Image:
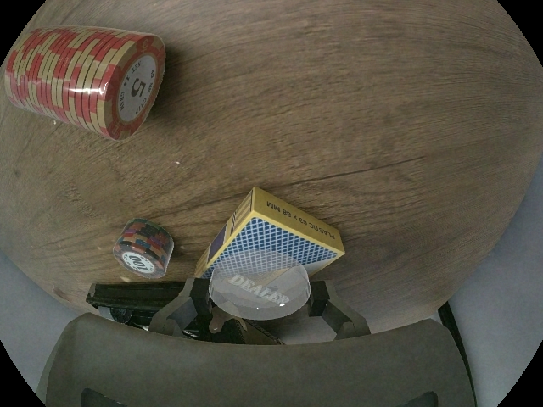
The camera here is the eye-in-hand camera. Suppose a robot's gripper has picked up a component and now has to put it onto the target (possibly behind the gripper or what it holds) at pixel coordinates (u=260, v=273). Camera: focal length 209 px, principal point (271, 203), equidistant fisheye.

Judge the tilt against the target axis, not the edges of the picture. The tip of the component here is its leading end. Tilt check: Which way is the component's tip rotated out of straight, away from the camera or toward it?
The tip is rotated 10.6° away from the camera.
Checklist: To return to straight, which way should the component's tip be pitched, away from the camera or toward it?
The tip should be pitched 10.6° toward the camera.
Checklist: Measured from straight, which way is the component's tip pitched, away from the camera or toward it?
The tip is pitched 10.6° away from the camera.
